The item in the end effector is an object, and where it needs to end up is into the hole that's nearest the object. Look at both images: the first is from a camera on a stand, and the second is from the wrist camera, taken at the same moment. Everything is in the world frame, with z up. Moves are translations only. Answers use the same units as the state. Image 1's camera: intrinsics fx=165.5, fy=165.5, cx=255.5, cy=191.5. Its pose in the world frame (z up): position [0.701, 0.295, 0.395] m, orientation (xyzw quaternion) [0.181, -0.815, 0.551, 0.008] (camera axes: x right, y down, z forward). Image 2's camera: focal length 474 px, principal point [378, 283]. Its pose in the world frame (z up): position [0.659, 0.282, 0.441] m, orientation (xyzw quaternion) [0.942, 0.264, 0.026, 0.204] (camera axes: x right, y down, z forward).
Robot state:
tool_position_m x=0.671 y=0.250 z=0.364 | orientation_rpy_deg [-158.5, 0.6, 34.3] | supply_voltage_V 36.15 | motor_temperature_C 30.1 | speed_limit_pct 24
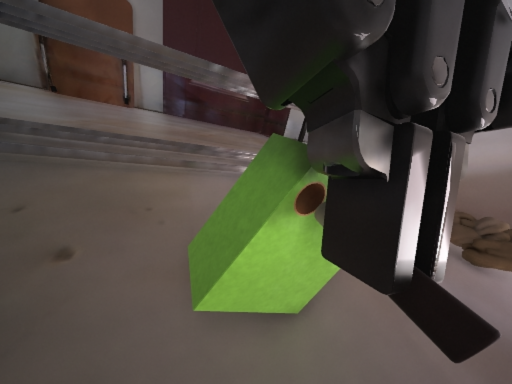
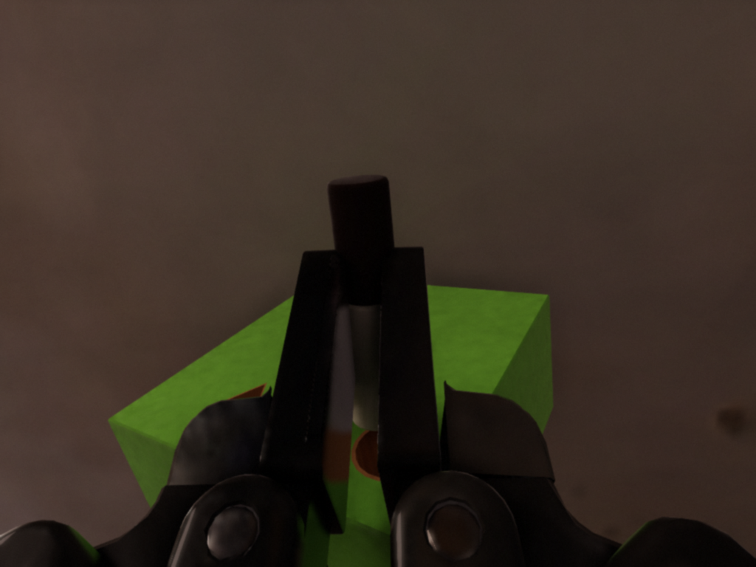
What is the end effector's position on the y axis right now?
0.250 m

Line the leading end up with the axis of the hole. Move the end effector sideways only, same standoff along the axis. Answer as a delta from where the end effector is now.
x=0.002 y=0.001 z=0.001
